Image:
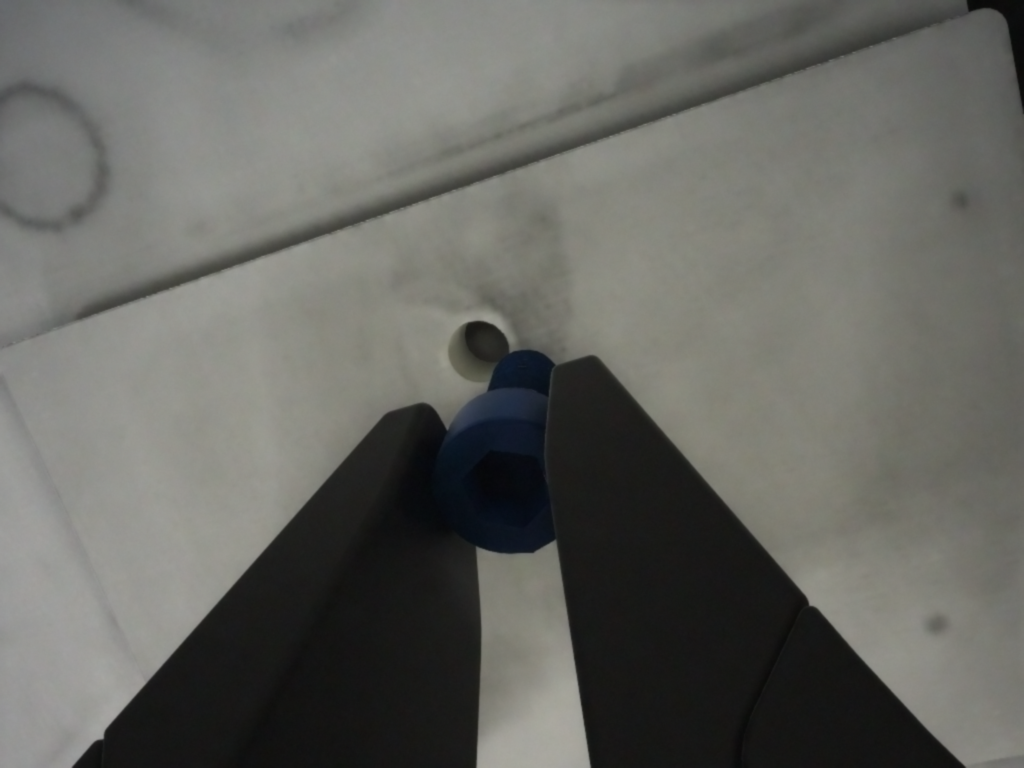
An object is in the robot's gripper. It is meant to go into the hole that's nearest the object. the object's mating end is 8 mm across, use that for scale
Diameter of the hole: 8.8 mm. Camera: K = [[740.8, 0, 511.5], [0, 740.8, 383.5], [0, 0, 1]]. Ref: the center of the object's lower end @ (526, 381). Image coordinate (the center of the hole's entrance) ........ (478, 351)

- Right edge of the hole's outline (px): (509, 352)
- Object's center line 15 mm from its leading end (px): (517, 429)
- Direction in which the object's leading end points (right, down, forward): [0.08, -0.32, 0.94]
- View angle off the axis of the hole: 14 deg

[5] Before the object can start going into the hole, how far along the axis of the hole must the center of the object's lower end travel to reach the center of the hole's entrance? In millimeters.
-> Unclear from nearly end-on: probably 16 to 28 mm. A look from the side would help.
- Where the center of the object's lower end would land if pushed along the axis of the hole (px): (539, 349)

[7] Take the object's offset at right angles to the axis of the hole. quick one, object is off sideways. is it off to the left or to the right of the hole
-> to the right

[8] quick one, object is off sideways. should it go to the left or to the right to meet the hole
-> to the left

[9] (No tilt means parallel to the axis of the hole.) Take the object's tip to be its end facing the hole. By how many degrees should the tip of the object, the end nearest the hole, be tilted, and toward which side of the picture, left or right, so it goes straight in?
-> 2° to the right

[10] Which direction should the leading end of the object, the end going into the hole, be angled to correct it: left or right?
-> right

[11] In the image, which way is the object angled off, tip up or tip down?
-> Tip up

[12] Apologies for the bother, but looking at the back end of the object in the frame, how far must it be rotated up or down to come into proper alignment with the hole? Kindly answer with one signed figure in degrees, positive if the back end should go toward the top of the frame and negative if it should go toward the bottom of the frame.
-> +5°

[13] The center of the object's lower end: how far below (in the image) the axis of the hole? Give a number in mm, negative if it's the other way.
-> -0.5
